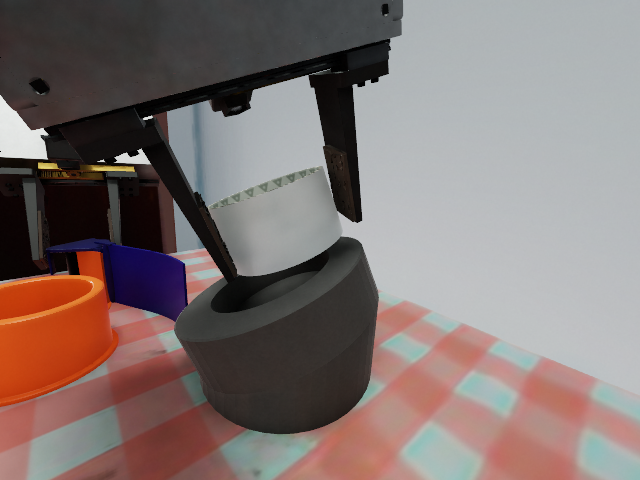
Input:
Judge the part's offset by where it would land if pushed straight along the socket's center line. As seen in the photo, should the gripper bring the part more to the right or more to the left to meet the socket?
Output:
It should bring it more to the left.
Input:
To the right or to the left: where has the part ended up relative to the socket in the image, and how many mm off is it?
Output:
To the right, 19.0 mm
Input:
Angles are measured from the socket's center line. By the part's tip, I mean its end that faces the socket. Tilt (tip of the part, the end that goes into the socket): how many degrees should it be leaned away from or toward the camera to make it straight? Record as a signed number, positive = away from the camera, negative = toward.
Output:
-4°
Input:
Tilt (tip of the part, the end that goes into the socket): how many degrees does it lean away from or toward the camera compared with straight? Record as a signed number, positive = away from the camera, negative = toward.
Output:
4°
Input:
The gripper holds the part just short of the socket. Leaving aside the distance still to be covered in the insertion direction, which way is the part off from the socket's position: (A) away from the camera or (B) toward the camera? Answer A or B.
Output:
A
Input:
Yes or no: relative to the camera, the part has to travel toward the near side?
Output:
Yes
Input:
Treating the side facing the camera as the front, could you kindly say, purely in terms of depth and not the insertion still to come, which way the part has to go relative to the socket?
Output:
Toward the front
